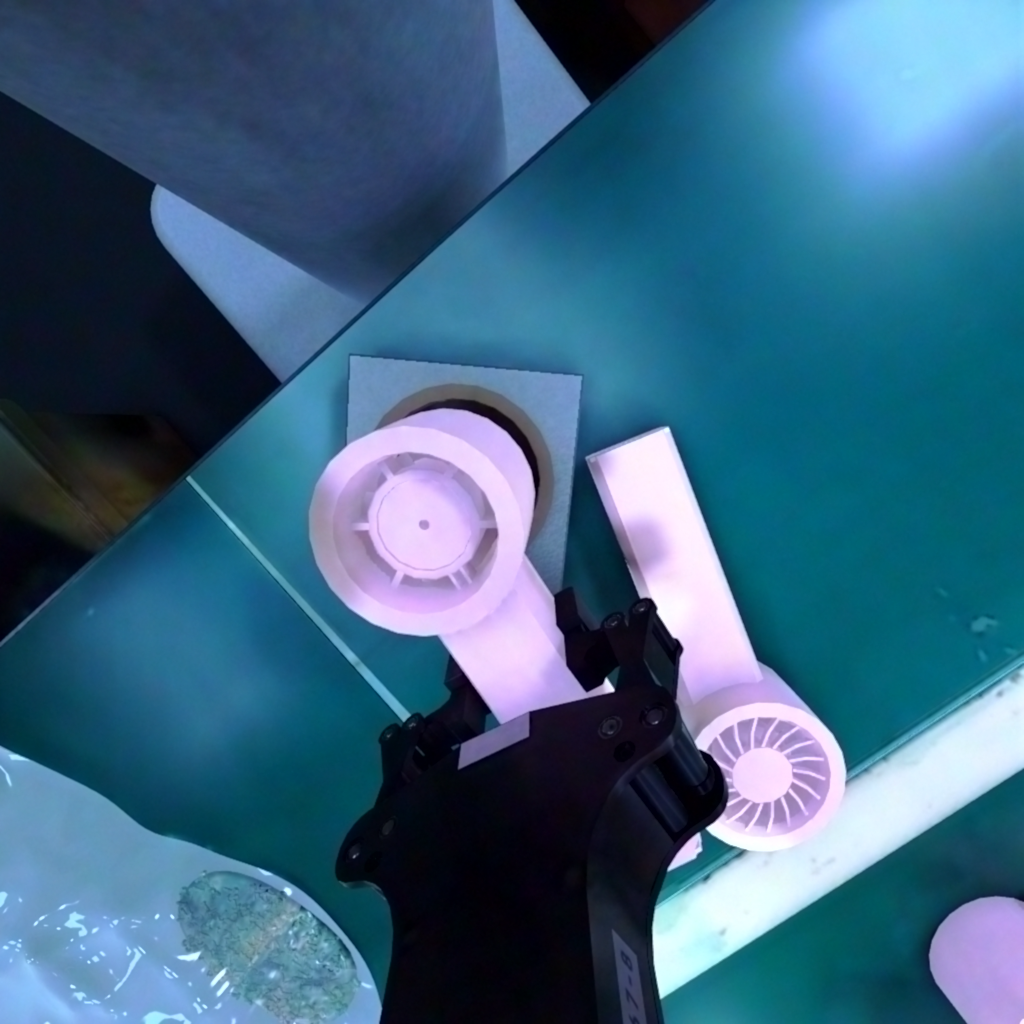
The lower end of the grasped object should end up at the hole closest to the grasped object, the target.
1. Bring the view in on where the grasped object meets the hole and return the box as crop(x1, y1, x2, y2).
crop(330, 340, 660, 670)
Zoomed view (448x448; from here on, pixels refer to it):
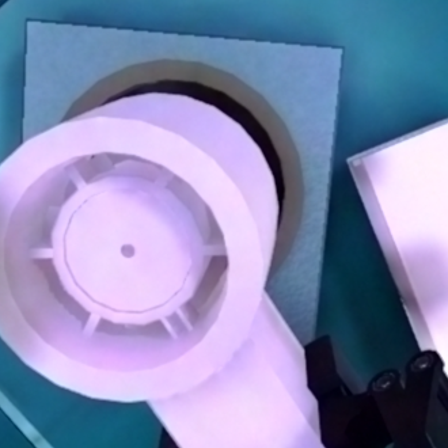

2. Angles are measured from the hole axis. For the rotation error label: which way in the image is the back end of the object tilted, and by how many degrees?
Left, 4°

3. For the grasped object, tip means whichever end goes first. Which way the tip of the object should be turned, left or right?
It should be turned to the left.

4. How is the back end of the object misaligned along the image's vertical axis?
Tilted down

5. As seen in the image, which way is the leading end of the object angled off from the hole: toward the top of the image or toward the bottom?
top

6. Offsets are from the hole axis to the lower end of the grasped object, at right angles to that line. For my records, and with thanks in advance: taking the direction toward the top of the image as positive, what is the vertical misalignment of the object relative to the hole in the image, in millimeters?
-1 mm
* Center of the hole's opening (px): [172, 193]
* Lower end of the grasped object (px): [162, 209]
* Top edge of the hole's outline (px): [170, 78]
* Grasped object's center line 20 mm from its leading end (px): [145, 230]
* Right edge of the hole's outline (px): [285, 194]
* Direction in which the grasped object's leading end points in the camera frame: [0.11, -0.27, 0.96]

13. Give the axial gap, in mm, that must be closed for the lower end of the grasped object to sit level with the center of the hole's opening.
Hard to tell from nearly end-on: probably 13 to 38 mm. A side view would settle it.
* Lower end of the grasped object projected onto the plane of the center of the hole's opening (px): [174, 197]
